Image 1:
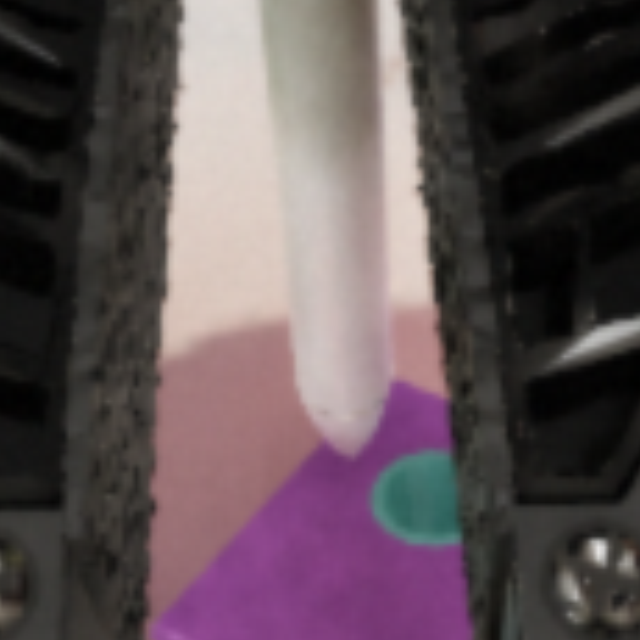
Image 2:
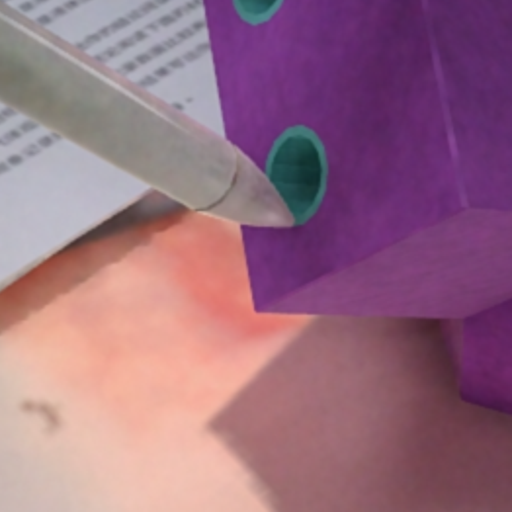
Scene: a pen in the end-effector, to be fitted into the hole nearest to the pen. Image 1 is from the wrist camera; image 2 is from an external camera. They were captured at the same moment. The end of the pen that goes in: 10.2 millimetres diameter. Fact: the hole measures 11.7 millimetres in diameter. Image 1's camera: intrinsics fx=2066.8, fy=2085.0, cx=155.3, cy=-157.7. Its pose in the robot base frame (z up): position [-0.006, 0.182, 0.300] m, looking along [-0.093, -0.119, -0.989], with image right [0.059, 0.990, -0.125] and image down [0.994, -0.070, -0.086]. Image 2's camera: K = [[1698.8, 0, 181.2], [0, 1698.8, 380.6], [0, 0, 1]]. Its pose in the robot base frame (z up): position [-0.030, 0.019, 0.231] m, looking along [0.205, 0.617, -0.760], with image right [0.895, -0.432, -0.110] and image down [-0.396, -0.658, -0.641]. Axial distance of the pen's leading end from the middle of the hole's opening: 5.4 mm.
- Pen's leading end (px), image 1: (349, 451)
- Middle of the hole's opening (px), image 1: (434, 497)
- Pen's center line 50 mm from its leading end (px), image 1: (330, 201)
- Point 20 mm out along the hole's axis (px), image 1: (424, 354)
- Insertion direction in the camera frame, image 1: [0.12, 0.89, 0.44]
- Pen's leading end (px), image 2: (290, 222)
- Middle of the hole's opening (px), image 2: (295, 175)
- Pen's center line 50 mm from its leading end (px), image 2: (33, 71)
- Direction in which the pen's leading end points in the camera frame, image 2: [0.65, 0.29, 0.71]
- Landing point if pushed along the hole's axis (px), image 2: (320, 224)
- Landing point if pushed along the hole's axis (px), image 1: (352, 488)

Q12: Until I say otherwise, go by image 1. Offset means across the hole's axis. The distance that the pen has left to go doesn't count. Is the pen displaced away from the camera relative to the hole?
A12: Yes

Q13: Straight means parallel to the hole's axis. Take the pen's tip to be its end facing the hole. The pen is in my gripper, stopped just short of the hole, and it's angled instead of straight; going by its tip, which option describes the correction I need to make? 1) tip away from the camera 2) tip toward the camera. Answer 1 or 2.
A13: 2

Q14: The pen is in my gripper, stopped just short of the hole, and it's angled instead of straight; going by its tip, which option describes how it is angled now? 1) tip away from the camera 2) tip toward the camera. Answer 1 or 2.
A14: 1

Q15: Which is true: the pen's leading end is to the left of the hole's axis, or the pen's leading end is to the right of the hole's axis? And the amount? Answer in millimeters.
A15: Left, 9.0 mm

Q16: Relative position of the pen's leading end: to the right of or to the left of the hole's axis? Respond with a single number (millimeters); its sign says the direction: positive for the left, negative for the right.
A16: 9.0

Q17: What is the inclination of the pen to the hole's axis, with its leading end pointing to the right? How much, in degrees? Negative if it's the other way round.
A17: -1
